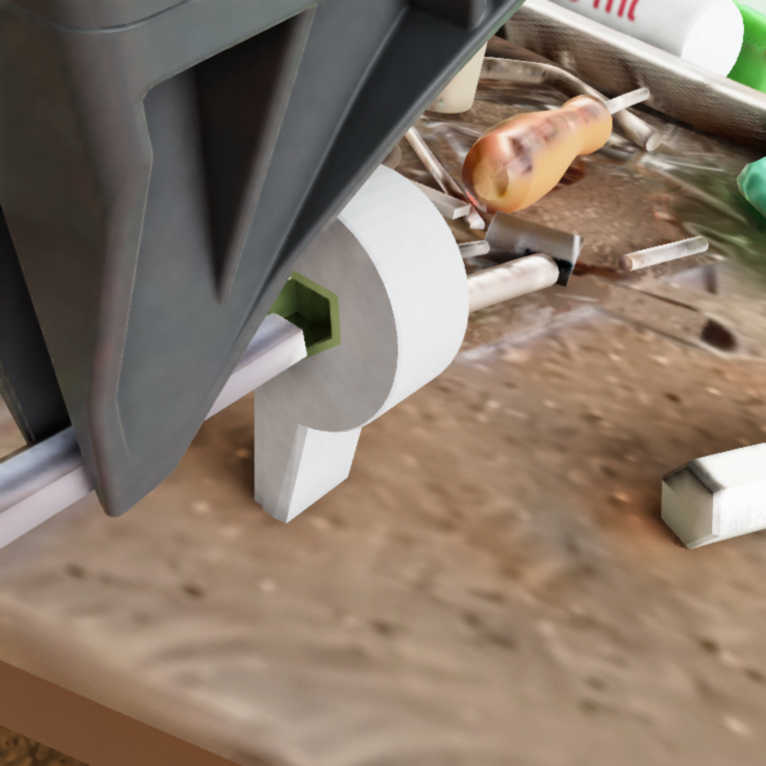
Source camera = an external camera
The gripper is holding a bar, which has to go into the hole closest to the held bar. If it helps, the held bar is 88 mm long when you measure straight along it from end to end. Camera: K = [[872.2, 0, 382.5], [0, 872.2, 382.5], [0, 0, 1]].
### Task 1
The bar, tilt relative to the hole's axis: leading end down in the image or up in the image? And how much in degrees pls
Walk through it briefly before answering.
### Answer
Leading end at (281, 336)
50 mm back along its center line: (43, 477)
If it were straight, that would be at (40, 462)
The difference has a component of 14.9 px down in the image
At about 7.07 px/mm, that's 14.9 / 7.07 = 2.1 mm
Its rear end leans asin(2.1 / 50) = 2° that way, so its leading end points up in the image
So: 2 degrees up

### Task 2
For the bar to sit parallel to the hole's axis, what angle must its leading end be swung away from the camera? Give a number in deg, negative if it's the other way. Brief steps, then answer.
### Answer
Leading end at (281, 336)
50 mm back along its center line: (43, 477)
If it were straight, that would be at (40, 462)
The difference has a component of 5.1 px away from the camera
At about 2.97 px/mm, that's 5.1 / 2.97 = 1.7 mm
Its rear end leans asin(1.7 / 50) = 2° that way, so its leading end points towards the camera
So: 2

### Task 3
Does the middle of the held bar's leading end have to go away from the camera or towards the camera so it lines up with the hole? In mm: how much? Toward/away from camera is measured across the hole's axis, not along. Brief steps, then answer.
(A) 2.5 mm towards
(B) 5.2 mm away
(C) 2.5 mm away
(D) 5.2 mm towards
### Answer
Leading end at (281, 336), hole at (294, 315)
Gap along the axis ≈ 2.8 mm
Pushed straight in, it lands at (292, 331)
Its miss has a component of 9.0 px away from the camera
Scale that way ≈ 3.61 px/mm
Offset = 9.0 / 3.61 = 2.5 mm
So: A

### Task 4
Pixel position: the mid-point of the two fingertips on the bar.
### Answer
(104, 461)

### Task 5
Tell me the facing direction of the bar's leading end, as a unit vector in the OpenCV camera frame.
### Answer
[0.60, -0.44, 0.67]

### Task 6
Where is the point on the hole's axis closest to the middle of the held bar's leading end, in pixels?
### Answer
(283, 320)
